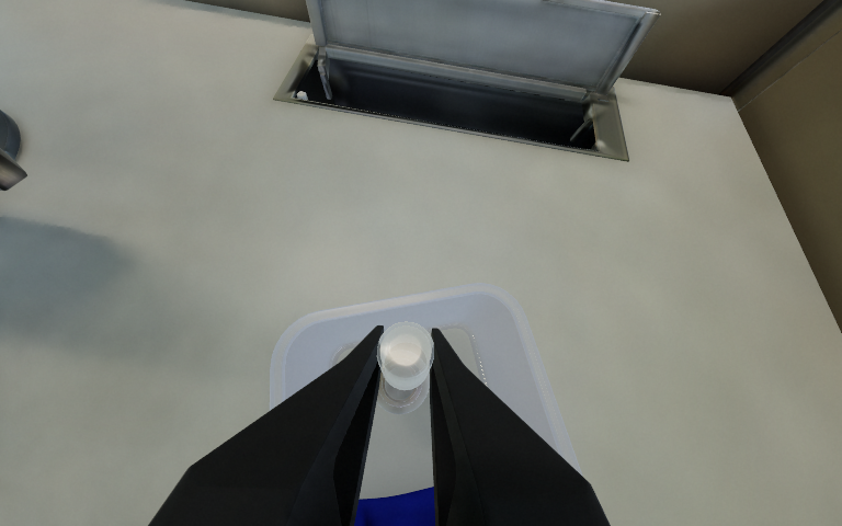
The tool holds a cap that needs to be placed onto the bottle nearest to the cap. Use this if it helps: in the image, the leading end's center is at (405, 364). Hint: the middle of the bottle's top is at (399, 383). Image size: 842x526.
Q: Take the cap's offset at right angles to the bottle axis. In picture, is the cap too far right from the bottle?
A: Yes
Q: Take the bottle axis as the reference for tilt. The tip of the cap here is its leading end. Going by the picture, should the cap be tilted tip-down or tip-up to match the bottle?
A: tip-up
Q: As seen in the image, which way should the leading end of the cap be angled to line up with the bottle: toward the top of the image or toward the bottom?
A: top
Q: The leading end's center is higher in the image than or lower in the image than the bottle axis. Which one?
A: Higher
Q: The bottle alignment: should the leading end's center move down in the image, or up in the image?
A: Down
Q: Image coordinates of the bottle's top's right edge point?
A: (415, 383)
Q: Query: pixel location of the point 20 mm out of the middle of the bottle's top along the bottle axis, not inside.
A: (399, 384)
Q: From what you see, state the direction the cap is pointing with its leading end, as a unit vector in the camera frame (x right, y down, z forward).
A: [-0.05, 0.54, 0.84]
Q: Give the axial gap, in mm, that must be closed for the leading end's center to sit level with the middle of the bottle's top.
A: Hard to tell when looking along the axis: probably 0 to 6 mm. A side view would help.
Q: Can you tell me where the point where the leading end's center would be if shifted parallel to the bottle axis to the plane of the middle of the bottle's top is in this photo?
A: (405, 364)
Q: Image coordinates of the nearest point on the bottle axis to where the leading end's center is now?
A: (399, 383)
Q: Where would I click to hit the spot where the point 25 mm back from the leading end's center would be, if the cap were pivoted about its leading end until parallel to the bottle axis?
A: (406, 361)
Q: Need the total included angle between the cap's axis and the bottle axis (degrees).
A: 9°
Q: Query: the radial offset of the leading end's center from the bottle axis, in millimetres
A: 8 mm
